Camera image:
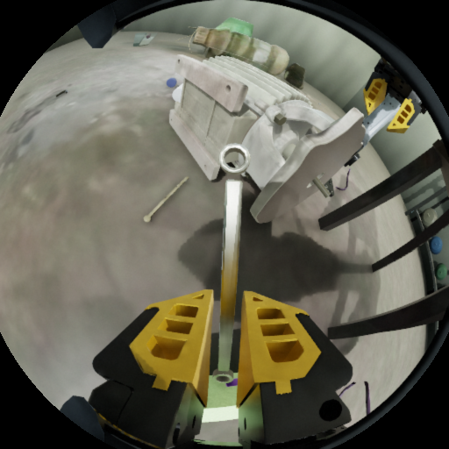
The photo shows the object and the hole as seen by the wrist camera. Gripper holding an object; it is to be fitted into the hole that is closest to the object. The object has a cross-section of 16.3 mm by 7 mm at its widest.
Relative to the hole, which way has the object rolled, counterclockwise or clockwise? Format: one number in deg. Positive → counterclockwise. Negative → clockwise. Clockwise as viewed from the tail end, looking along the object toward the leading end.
-12

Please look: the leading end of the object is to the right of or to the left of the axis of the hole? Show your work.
Leading end at (222, 380), hole at (235, 381)
Gap along the axis ≈ 10.6 mm
Pushed straight in, it lands at (222, 386)
Its miss has a component of 12.9 px left
Scale that way ≈ 1.17 px/mm
Offset = 12.9 / 1.17 = 11.0 mm
So: left

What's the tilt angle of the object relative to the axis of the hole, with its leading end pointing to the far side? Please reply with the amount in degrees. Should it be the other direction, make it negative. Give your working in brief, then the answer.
Leading end at (222, 380)
50 mm back along its center line: (225, 343)
If it were straight, that would be at (226, 344)
The difference has a component of 0.3 px to the far side
At about 1.07 px/mm, that's 0.3 / 1.07 = 0.3 mm
Its tail end leans asin(0.3 / 50) = 0° that way
So: 0

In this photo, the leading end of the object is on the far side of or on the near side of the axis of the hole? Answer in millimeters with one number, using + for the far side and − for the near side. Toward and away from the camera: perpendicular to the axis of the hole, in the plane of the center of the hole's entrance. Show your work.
Leading end at (222, 380), hole at (235, 381)
Gap along the axis ≈ 10.6 mm
Pushed straight in, it lands at (222, 386)
Its miss has a component of 5.6 px to the near side
Scale that way ≈ 0.88 px/mm
Offset = 5.6 / 0.88 = 6.4 mm
So: -6.4

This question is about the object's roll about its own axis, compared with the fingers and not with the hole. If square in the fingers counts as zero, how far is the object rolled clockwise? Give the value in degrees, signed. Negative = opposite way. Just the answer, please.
0
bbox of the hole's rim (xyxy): [225, 377, 246, 386]
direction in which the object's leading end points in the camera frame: [-0.04, 0.99, 0.13]
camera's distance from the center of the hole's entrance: 17.2 cm
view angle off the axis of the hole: 30°
